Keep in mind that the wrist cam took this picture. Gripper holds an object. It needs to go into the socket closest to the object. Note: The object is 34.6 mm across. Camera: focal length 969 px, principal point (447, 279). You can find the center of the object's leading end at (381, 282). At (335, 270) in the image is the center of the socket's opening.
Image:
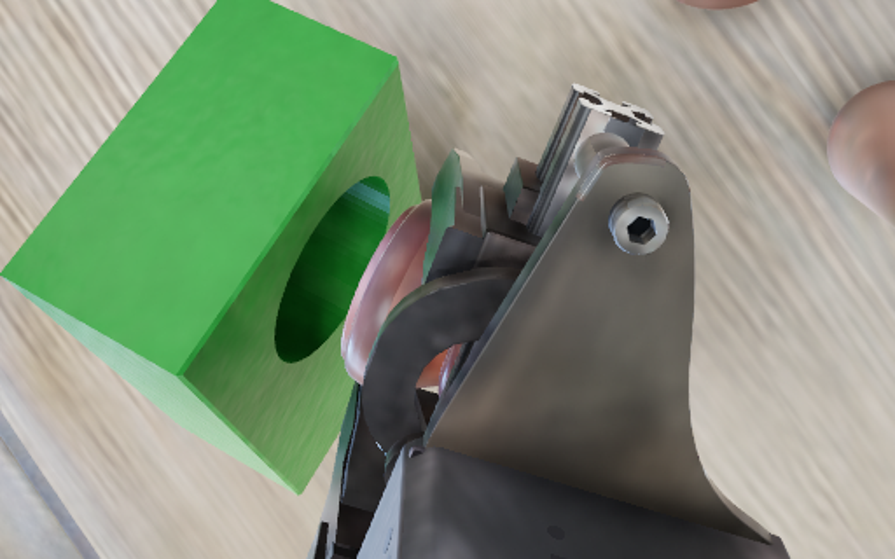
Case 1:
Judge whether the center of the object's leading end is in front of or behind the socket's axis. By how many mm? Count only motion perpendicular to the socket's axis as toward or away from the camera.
in front, 5.1 mm
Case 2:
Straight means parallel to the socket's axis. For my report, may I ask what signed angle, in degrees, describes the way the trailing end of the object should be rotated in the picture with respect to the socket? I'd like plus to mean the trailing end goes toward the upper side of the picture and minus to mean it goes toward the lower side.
-2°
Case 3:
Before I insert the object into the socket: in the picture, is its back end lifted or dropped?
Lifted
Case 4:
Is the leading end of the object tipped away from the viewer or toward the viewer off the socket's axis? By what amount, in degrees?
toward, 4 deg
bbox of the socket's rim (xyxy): [274, 175, 390, 363]
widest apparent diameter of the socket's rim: 207 px
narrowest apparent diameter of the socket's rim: 71 px
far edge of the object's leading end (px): (396, 290)
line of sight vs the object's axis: 77 deg
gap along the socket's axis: 10.2 mm
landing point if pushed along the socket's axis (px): (331, 256)
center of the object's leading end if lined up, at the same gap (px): (384, 295)
